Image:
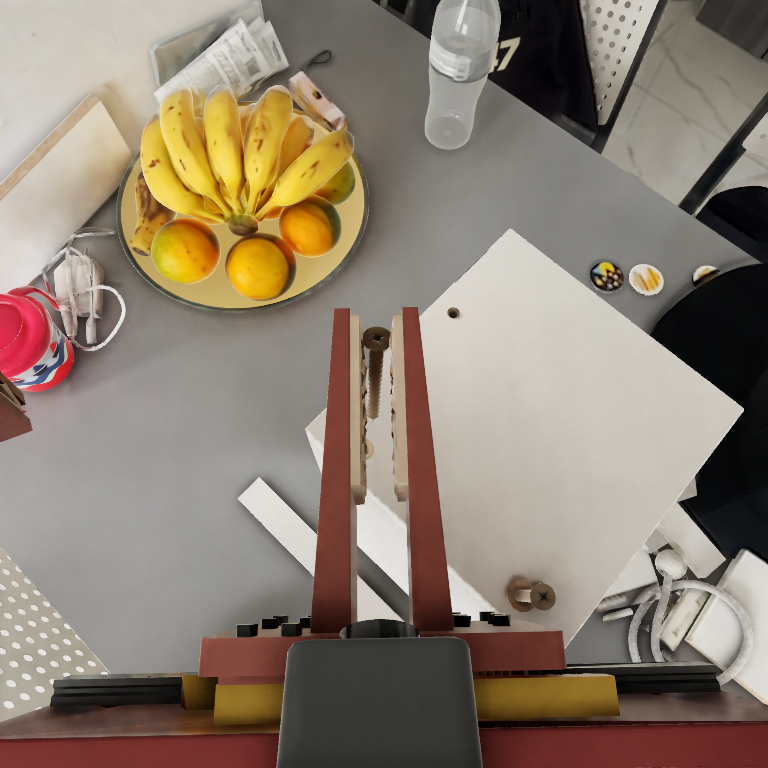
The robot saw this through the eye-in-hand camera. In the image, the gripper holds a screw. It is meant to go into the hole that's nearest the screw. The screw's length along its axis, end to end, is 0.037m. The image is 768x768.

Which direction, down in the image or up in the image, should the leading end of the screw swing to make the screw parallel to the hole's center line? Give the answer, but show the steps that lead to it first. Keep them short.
Leading end at (372, 423)
30 mm back along its center line: (376, 355)
If it were straight, that would be at (374, 388)
The difference has a component of 35.1 px up in the image
At about 3.95 px/mm, that's 35.1 / 3.95 = 8.9 mm
Its top leans asin(8.9 / 30) = 17° that way, so its leading end points down in the image
=> up
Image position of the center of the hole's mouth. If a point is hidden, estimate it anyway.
(363, 449)
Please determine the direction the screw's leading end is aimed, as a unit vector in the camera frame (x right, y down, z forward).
[-0.05, 0.59, 0.80]
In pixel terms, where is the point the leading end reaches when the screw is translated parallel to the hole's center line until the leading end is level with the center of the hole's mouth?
(371, 450)
